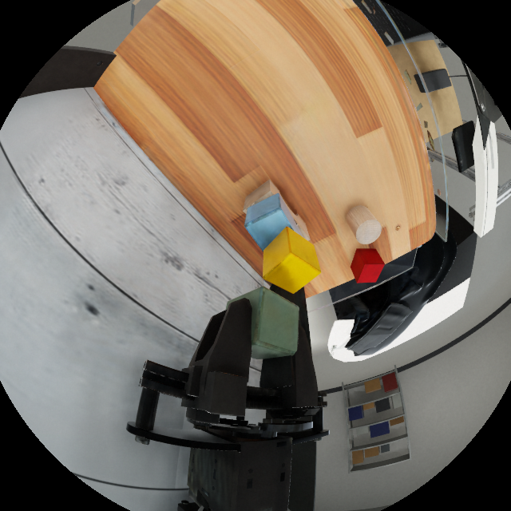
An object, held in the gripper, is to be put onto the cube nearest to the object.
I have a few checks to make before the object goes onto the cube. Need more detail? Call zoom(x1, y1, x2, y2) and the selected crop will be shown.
zoom(190, 210, 370, 390)
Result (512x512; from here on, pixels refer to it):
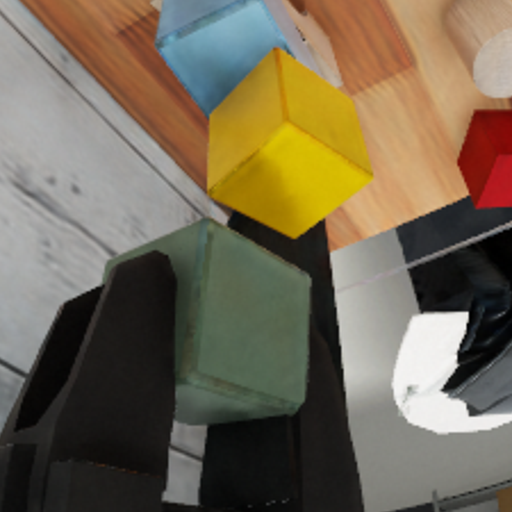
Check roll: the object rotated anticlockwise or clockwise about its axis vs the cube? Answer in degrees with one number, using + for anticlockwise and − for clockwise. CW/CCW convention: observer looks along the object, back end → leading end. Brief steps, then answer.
Across its leading end, its midline runs from (150, 236) to (255, 291)
Matched to the cube, that would run from (144, 240) to (263, 288)
So it's rolled about 9° clockwise
=> -9
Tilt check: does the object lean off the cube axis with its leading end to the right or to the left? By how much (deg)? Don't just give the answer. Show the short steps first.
Leading end at (207, 266)
20 mm back along its center line: (195, 363)
If it were straight, that would be at (204, 357)
The difference has a component of 10.8 px to the left
At about 5.61 px/mm, that's 10.8 / 5.61 = 1.9 mm
Its back end leans asin(1.9 / 20) = 5° that way, so its leading end points to the right
=> 5° right
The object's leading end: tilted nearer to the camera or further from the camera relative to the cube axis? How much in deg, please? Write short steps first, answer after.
Leading end at (207, 266)
20 mm back along its center line: (195, 363)
If it were straight, that would be at (204, 357)
The difference has a component of 7.6 px further from the camera
At about 2.47 px/mm, that's 7.6 / 2.47 = 3.1 mm
Its back end leans asin(3.1 / 20) = 9° that way, so its leading end points nearer to the camera
=> 9° nearer
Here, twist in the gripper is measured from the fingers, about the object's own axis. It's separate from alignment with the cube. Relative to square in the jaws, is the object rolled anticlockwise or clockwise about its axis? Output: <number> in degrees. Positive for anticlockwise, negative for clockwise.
-6
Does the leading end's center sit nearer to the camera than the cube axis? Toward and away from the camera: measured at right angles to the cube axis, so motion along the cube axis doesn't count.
Yes
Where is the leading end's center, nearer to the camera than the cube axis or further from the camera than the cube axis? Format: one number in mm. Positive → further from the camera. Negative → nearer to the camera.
-2.6
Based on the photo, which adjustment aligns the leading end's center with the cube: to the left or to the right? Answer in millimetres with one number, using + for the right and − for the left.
+18.4
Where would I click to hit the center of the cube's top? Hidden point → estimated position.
(291, 188)
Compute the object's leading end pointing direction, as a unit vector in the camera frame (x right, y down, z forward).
[0.12, -0.76, 0.64]
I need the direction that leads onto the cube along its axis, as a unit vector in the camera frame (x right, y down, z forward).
[0.05, -0.65, 0.76]
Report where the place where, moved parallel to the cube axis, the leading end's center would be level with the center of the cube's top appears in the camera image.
(209, 185)
